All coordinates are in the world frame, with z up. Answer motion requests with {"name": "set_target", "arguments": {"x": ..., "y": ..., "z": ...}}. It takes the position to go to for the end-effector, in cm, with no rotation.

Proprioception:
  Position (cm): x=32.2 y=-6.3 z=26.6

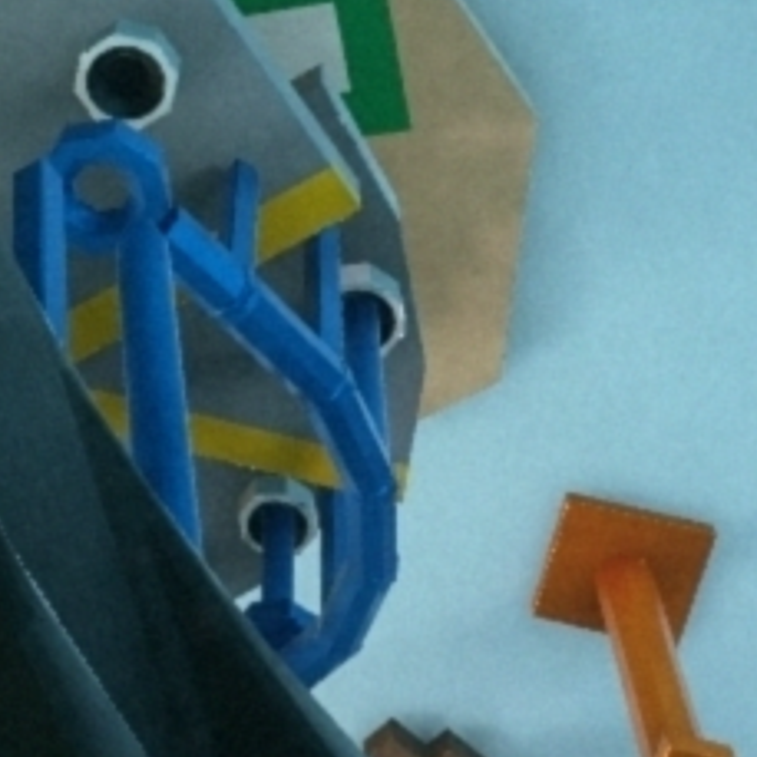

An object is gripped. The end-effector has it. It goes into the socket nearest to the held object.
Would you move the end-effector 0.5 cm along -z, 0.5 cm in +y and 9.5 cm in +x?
{"name": "set_target", "arguments": {"x": 41.7, "y": -5.8, "z": 26.1}}
